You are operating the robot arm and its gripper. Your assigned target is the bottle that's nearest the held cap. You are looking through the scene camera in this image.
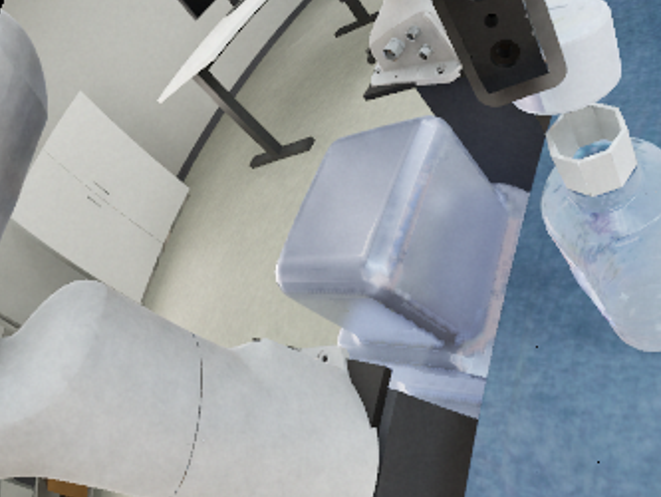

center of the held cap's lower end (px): x=565, y=82
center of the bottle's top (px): x=585, y=131
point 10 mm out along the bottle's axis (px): x=576, y=109
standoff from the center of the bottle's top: 0.0210 m
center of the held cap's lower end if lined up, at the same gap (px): x=565, y=82
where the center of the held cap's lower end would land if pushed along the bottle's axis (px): x=585, y=130
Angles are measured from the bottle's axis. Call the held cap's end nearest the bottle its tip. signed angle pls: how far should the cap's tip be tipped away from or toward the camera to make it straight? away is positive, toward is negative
+4°
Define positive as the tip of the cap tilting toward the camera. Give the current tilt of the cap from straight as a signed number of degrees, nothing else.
4
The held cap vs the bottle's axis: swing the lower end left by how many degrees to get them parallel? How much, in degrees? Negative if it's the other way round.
-5
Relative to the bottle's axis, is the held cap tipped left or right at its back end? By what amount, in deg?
right, 5 deg
